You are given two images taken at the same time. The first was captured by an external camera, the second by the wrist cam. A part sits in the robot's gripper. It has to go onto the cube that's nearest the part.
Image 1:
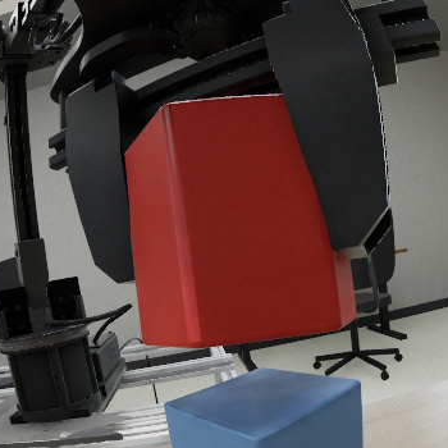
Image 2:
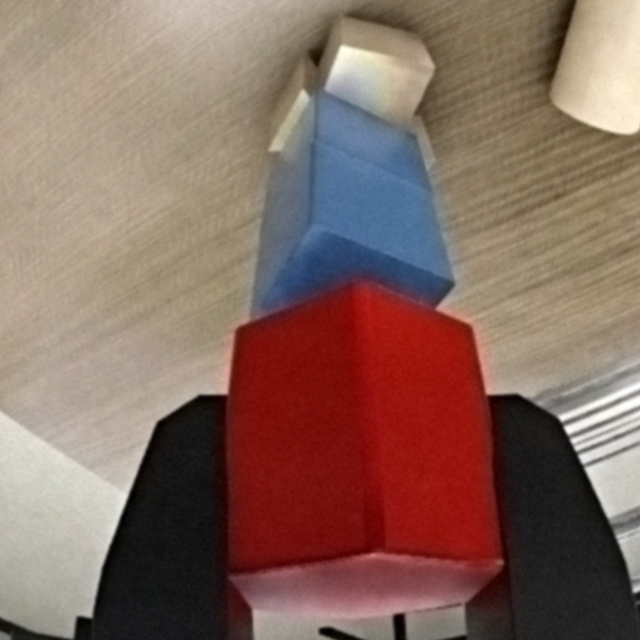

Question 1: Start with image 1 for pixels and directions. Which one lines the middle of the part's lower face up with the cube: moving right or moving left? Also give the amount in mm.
0.3 mm left
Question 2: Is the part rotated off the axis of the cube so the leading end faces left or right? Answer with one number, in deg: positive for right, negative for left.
-3
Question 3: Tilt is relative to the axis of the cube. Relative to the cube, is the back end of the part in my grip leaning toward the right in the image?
Yes
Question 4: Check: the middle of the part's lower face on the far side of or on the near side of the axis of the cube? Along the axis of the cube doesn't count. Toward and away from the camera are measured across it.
Far side
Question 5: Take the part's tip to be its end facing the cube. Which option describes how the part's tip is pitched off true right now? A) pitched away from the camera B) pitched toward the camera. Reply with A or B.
B
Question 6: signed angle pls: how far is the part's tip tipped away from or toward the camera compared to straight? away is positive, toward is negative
-7°
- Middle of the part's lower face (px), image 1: (252, 333)
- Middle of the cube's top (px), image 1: (259, 392)
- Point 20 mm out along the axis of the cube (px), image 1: (244, 294)
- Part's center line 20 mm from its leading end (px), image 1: (240, 234)
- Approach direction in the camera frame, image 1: [0.18, 0.98, 0.08]
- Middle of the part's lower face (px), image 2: (353, 364)
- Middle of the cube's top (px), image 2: (349, 310)
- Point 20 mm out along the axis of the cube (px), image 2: (353, 393)
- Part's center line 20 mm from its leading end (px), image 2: (358, 468)
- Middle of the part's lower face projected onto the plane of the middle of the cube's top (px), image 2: (351, 317)
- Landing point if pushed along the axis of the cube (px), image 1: (260, 389)
